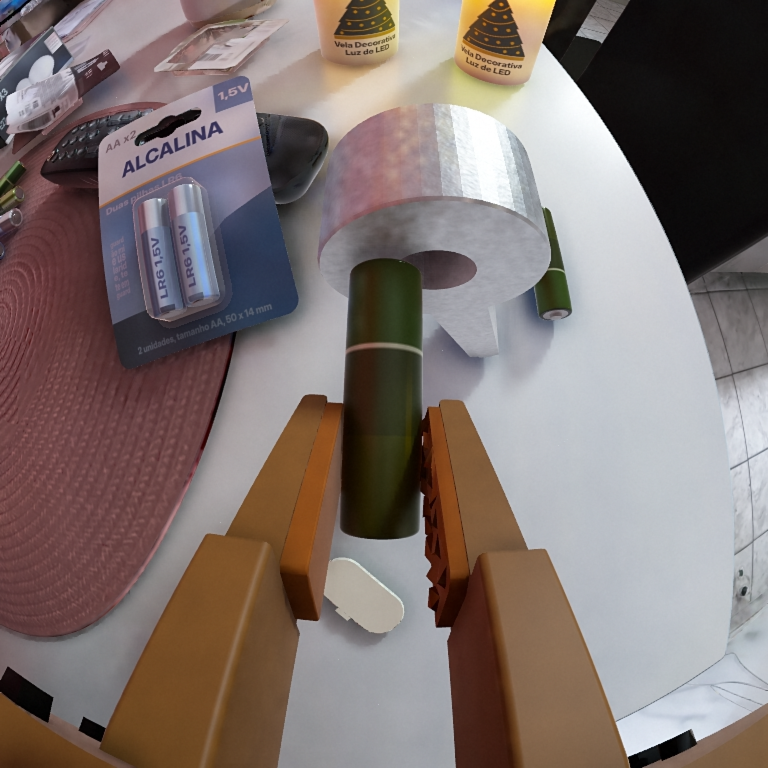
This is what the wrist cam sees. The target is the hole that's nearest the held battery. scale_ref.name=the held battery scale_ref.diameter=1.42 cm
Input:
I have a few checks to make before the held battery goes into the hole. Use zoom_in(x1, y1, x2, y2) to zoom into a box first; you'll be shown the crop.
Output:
zoom_in(200, 250, 610, 660)
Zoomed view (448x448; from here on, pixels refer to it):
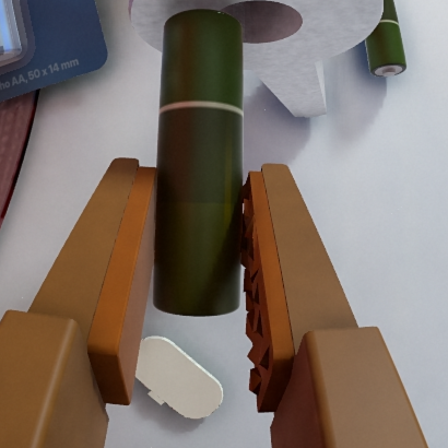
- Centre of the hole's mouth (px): (256, 23)
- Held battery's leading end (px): (203, 19)
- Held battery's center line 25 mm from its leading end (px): (200, 155)
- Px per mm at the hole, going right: 5.3
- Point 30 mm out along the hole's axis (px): (261, 183)
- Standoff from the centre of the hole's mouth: 0.8 mm
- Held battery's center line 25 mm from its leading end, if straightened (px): (202, 155)
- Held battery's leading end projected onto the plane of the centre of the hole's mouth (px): (203, 15)
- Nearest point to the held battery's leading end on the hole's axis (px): (257, 27)

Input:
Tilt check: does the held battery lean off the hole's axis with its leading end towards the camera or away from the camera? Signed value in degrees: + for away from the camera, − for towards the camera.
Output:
-1

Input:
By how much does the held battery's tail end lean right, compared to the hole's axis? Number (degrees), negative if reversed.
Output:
-1

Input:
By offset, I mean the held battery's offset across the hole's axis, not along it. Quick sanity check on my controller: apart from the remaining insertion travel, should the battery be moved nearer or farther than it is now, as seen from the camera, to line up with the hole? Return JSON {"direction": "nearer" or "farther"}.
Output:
{"direction": "farther"}

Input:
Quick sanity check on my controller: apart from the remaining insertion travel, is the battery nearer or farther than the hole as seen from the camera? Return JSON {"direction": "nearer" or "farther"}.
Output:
{"direction": "nearer"}
